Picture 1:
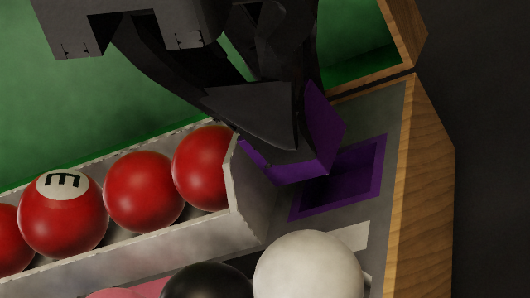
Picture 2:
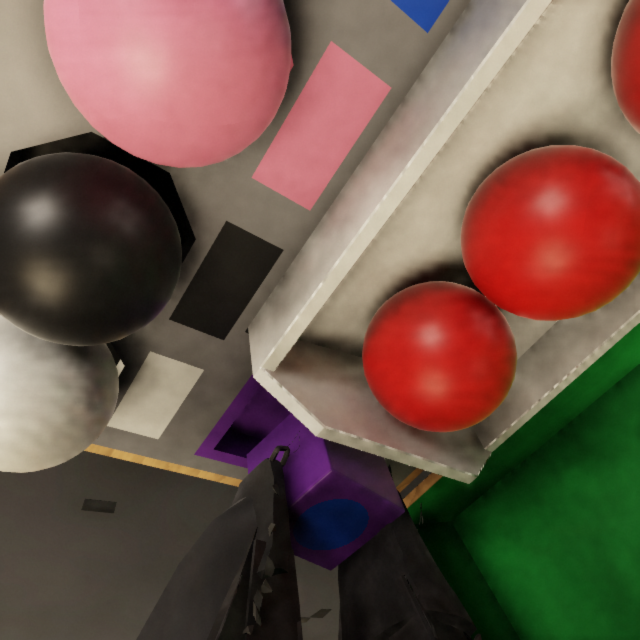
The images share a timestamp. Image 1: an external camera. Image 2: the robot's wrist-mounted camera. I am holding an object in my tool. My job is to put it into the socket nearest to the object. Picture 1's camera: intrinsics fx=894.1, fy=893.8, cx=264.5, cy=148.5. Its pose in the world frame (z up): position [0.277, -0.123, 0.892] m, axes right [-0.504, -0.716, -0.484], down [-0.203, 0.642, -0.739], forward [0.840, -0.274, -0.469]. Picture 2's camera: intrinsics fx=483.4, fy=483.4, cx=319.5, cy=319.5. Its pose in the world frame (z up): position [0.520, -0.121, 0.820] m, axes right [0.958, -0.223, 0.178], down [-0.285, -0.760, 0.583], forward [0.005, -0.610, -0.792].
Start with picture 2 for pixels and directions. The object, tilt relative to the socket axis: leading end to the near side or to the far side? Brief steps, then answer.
Leading end at x=311, y=444
20 mm back along its center line: x=329, y=516
If it were straight, that would be at x=328, y=523
The difference has a component of 5.6 px to the near side
At about 2.75 px/mm, that's 5.6 / 2.75 = 2.0 mm
Its back end leans asin(2.0 / 20) = 6° that way, so its leading end points to the far side
Final answer: far side
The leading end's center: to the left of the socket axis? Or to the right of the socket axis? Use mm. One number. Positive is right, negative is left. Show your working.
Leading end at x=311, y=444, socket at x=282, y=430
Gap along the axis ≈ 8.1 mm
Pushed straight in, it lands at x=306, y=418
Its miss has a component of 26.0 px right
Scale that way ≈ 4.05 px/mm
Offset = 26.0 / 4.05 = 6.4 mm
Final answer: 6.4
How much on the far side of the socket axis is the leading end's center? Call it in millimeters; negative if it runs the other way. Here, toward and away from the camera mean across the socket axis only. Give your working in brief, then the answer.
Picture 2: leading end at x=311, y=444, socket at x=282, y=430
Picture 1: leading end at x=311, y=157, socket at x=338, y=176
Let g be the gap along the axis, d the offset away from picture 2's camera, and s the offset to the right in picture 2
s ≈ 6.4 mm
In picture 2 it looks 4.3 mm out along the axis: 0.76 g + 0.65 d - 0.02 s = 4.3
In picture 1 it looks -3.9 mm across the axis (right is positive): 0.97 d - 0.23 s = -3.9
Solving: g = 8.0 mm, d = -2.5 mm
Final answer: -2.5
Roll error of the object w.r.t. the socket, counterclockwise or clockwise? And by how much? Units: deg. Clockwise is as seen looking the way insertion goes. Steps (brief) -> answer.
Across its leading end, its midline runs from x=280, y=473 to x=344, y=415
Matched to the socket, that would run from x=286, y=476 to x=338, y=411
So it's rolled about 11° clockwise
Final answer: 11 deg clockwise
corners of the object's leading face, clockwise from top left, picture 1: x=295, y=141, x=348, y=126, x=330, y=175, x=275, y=188
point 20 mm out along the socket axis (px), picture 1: x=309, y=130
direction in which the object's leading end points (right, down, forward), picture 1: [0.57, 0.68, 0.46]
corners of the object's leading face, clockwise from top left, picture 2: x=244, y=454, x=310, y=392, x=376, y=435, x=312, y=490
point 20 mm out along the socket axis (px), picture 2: x=292, y=501
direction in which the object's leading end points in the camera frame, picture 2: [-0.19, -0.50, 0.85]
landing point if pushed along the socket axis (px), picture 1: x=323, y=175
